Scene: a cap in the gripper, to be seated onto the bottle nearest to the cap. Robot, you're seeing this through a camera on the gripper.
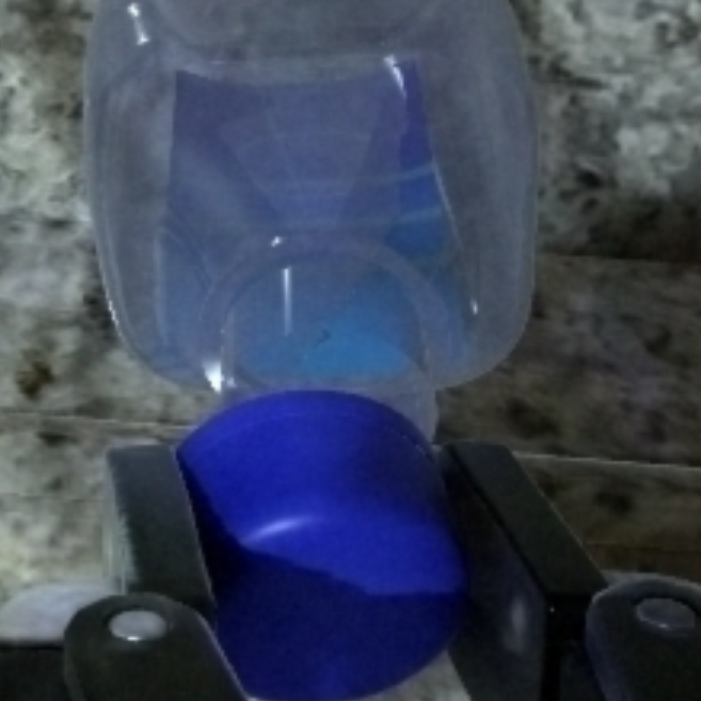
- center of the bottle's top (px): (327, 416)
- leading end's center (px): (297, 492)
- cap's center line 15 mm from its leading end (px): (319, 598)
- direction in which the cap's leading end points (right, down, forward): [-0.03, -0.56, 0.83]
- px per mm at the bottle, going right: 8.5
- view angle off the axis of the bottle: 39.5°
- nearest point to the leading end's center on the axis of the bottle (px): (333, 505)
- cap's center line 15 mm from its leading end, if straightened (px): (301, 593)
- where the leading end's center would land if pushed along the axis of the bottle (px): (294, 404)

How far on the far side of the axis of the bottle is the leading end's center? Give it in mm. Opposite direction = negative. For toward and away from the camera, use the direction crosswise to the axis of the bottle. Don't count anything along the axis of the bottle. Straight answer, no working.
-1.9

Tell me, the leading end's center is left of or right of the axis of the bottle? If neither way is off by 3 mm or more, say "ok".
left

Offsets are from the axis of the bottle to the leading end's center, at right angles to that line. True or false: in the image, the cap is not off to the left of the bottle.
False

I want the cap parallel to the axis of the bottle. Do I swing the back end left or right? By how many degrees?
left, 6.9°
